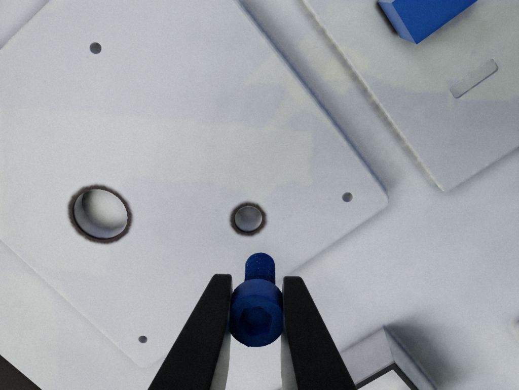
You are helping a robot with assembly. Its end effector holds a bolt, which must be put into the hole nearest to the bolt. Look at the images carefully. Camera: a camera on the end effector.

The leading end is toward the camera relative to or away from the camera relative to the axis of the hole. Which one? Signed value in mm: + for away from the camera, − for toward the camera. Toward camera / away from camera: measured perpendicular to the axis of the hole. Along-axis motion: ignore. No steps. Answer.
-2.7

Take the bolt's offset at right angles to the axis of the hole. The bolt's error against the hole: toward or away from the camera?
Toward

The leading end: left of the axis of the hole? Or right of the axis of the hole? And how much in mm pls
right, 4.9 mm

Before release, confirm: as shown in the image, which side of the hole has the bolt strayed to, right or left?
Right

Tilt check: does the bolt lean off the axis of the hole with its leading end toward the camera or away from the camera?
away

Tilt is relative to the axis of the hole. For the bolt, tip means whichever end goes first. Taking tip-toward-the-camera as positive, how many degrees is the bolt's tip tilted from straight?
-5 degrees
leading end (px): (260, 265)
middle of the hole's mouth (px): (248, 219)
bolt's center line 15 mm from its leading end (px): (258, 292)
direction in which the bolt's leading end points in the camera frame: [0.03, -0.29, 0.96]
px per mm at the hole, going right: 3.1
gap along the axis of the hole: 33.4 mm
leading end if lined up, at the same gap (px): (240, 272)
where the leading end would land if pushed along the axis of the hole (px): (264, 213)
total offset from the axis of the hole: 5.6 mm
